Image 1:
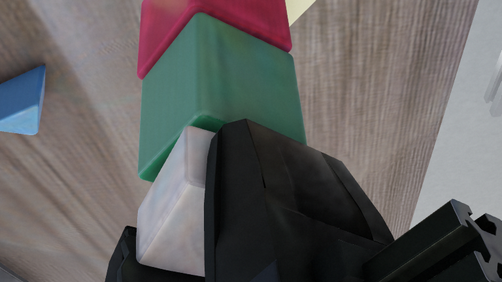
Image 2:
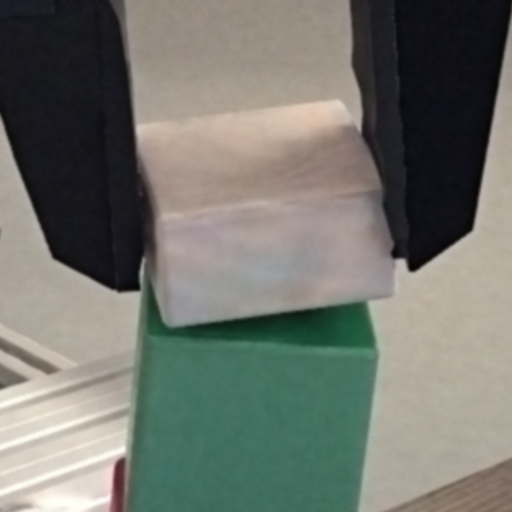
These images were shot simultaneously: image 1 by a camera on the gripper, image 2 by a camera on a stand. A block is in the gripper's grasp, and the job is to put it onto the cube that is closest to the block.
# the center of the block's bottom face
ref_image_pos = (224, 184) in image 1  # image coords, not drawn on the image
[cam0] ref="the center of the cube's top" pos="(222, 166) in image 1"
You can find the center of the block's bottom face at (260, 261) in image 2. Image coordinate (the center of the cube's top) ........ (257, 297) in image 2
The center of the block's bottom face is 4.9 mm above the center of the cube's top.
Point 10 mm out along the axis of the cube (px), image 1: (225, 205)
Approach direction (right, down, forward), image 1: [-0.09, -0.82, 0.56]
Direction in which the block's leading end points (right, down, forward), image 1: [-0.09, -0.71, 0.70]
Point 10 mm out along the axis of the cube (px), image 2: (264, 224)
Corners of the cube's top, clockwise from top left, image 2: (144, 247), (361, 263), (382, 351), (142, 334)
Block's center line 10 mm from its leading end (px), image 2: (255, 191)
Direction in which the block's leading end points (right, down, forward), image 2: [0.08, 0.92, 0.38]
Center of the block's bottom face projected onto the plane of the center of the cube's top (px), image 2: (256, 296)
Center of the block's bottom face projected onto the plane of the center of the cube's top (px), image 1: (223, 166)
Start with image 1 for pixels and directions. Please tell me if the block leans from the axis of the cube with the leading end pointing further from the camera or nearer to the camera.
Further
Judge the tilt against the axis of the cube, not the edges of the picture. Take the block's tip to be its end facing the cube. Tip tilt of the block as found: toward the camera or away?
As found, the tip is tilted 10.5° away from the camera.
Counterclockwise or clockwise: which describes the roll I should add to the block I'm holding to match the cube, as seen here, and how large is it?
Clockwise, 8.2°.
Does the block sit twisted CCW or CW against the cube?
It sits twisted 8.2° CCW.
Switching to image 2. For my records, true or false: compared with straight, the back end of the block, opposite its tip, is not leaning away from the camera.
True
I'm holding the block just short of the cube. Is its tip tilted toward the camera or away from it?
Away from the camera.
